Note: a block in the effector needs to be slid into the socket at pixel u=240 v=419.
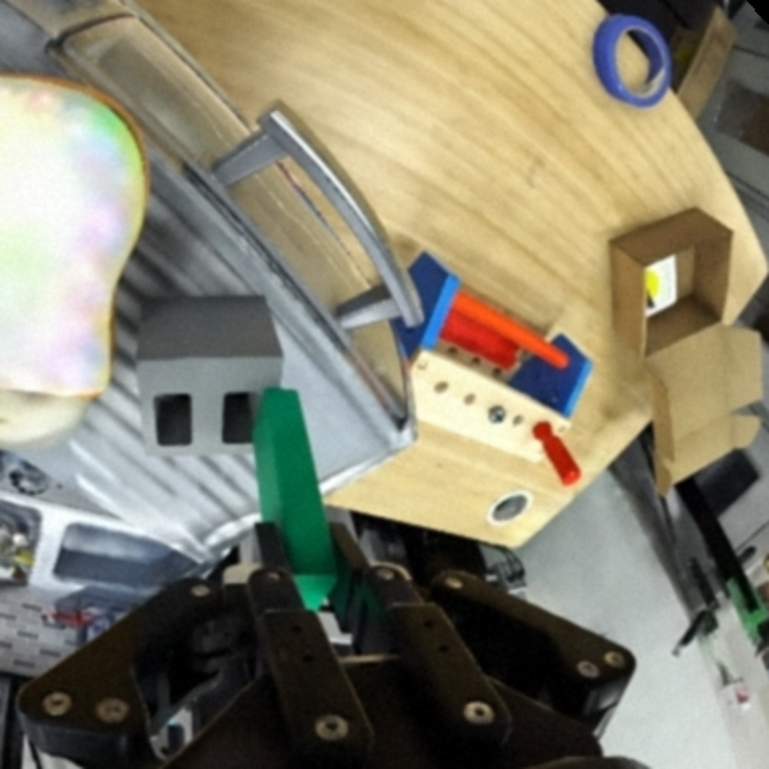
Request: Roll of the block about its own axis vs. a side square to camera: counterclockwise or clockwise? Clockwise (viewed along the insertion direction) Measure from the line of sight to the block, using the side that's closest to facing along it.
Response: Clockwise
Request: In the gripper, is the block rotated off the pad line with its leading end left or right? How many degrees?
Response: Left, 1.2°
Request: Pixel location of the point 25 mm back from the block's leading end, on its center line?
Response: (281, 454)
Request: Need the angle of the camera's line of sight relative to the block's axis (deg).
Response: 41.0°
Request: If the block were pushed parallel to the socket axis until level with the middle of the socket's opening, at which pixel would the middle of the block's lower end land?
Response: (274, 412)
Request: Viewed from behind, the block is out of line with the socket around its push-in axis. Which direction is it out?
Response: Clockwise
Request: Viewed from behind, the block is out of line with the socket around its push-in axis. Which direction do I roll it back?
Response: Counterclockwise
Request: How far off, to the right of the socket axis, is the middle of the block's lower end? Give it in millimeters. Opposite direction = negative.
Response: +15
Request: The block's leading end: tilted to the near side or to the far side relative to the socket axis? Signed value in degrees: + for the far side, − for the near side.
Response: -0.1
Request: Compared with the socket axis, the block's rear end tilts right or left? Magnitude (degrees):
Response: Left, 2.1°
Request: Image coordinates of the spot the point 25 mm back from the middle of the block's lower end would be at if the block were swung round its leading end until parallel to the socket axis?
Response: (283, 454)
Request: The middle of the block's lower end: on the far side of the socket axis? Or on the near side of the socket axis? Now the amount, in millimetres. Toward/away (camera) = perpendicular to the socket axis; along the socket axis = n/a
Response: 0 mm
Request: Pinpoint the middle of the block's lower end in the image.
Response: (274, 413)
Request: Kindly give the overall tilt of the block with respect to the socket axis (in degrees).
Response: 2.1°
